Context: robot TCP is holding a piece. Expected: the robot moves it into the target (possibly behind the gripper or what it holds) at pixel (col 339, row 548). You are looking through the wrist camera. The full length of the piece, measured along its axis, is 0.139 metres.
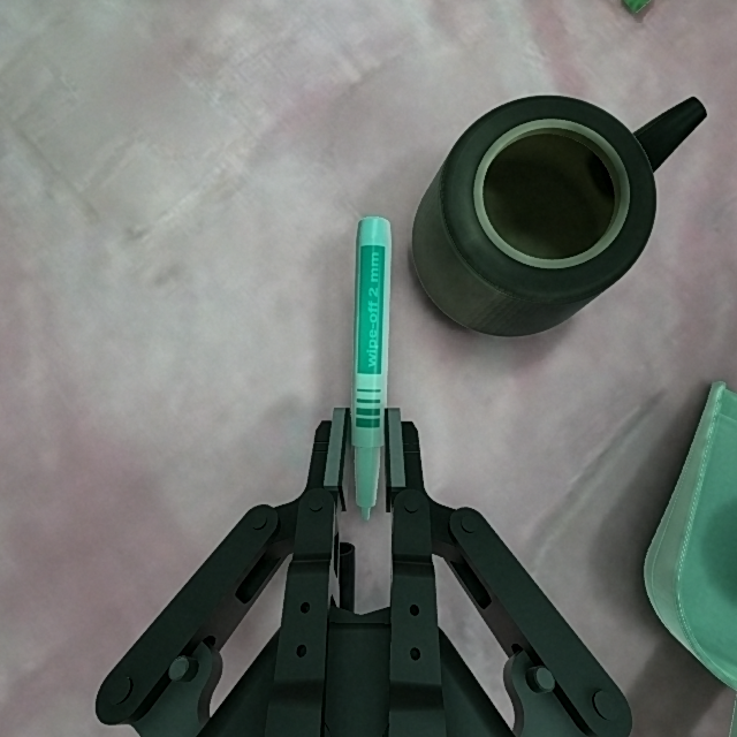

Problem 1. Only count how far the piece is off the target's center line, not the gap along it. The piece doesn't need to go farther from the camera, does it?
Yes, it does.

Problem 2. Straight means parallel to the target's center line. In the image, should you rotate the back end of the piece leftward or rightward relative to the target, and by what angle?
Leftward, 3°

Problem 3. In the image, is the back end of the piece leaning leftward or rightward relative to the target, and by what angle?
Rightward, 3°

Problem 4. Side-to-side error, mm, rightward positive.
13.1 mm

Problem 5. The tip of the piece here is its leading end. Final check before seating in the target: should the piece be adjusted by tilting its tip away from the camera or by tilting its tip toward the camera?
It should be adjusted by tilting its tip 6° toward the camera.

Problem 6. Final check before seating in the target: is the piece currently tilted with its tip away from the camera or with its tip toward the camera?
It is tilted with its tip 6° away from the camera.
